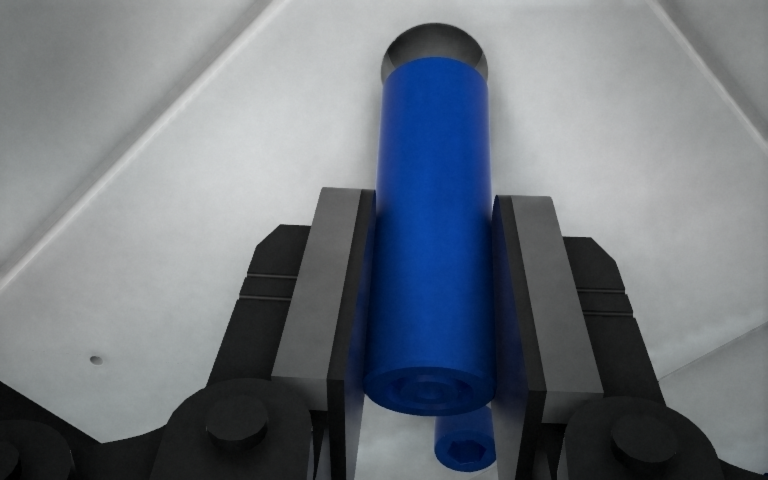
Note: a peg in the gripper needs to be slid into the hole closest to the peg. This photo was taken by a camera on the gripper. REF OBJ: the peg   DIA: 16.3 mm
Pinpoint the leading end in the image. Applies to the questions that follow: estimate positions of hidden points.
(435, 94)
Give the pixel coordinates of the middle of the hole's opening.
(434, 75)
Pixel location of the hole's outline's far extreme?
(432, 123)
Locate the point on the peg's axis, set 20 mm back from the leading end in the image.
(433, 199)
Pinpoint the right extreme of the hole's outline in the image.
(487, 76)
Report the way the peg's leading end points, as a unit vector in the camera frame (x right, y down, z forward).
[0.05, -0.83, 0.55]
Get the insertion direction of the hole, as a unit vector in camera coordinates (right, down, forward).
[0.06, -0.58, 0.81]
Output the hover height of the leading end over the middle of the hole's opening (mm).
6
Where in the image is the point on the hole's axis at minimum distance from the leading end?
(433, 90)
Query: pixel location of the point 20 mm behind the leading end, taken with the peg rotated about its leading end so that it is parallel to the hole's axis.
(433, 159)
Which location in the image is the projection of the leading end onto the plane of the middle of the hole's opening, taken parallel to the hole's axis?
(435, 78)
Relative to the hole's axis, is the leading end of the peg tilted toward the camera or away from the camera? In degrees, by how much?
21° toward
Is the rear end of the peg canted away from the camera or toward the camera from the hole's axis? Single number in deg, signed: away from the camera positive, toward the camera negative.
21
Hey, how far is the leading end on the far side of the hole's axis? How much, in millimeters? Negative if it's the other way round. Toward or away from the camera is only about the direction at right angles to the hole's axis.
1
